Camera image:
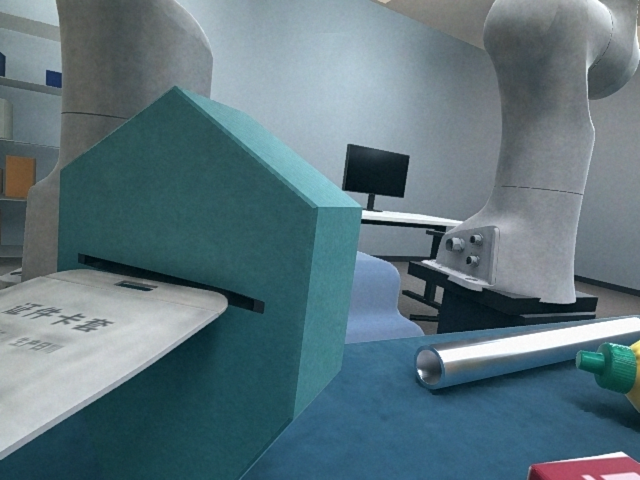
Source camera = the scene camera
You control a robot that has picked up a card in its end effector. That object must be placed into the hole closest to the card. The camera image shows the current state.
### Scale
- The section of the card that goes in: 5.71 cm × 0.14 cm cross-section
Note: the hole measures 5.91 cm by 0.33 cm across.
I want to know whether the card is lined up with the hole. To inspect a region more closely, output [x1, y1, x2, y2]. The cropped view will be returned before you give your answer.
[0, 110, 370, 480]
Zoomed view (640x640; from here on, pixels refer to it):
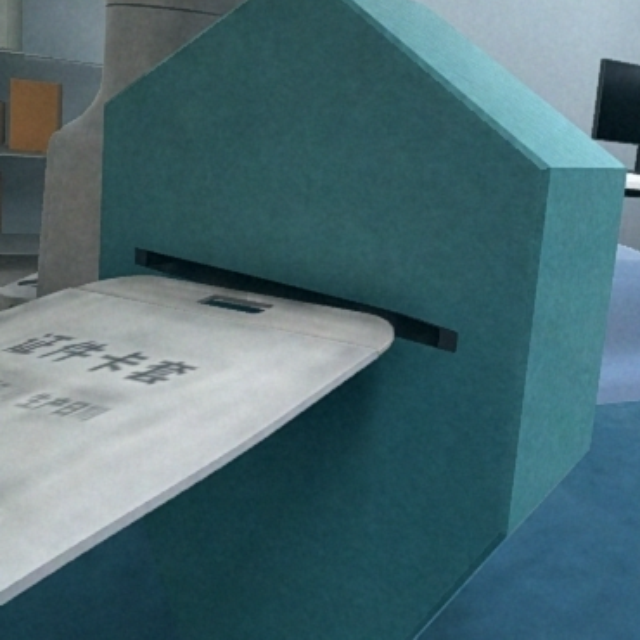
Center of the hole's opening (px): (276, 292)
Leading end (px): (256, 295)
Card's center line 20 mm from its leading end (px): (127, 353)
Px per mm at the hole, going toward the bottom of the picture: 6.6
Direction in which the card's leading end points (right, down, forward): [0.39, -0.26, 0.88]
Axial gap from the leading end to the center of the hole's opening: 4 mm
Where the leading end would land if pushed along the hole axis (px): (276, 291)
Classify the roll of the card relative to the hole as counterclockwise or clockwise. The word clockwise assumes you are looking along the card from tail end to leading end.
Counterclockwise
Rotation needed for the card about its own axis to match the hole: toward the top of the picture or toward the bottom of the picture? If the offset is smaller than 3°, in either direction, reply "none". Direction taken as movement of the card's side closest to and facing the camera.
Down
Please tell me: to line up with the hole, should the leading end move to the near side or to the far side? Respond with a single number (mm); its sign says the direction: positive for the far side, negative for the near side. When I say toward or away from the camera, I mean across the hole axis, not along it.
0
